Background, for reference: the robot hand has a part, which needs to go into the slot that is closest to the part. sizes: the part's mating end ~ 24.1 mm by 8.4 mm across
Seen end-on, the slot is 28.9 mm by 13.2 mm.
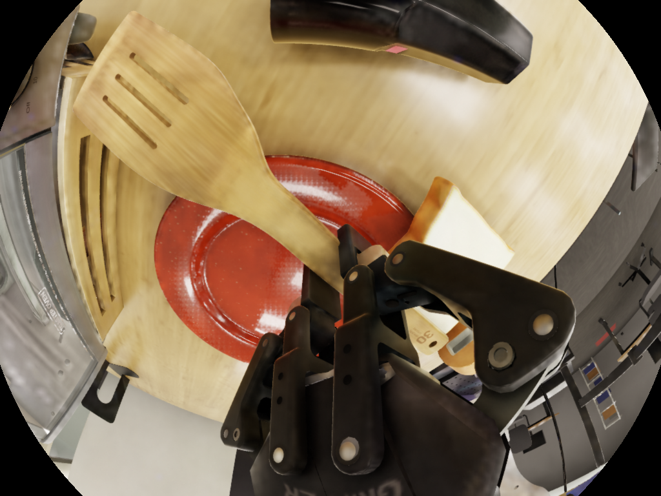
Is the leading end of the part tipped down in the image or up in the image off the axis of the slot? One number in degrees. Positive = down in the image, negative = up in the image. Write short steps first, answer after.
Leading end at [438, 346]
50 mm back along its center line: [412, 325]
If it were straight, that would be at [412, 324]
The difference has a component of 1.2 px down in the image
At about 1.13 px/mm, that's 1.2 / 1.13 = 1.1 mm
Its rear end leans asin(1.1 / 50) = 1° that way, so its leading end points up in the image
Final answer: -1

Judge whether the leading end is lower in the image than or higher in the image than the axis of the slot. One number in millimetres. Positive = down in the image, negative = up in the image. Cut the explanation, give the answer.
4.9
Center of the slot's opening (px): [462, 339]
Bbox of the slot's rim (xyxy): [447, 325, 478, 354]
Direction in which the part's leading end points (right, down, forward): [0.68, 0.59, 0.44]
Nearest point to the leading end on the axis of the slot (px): [455, 331]
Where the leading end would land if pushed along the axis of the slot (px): [446, 353]
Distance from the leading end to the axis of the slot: 19.1 mm
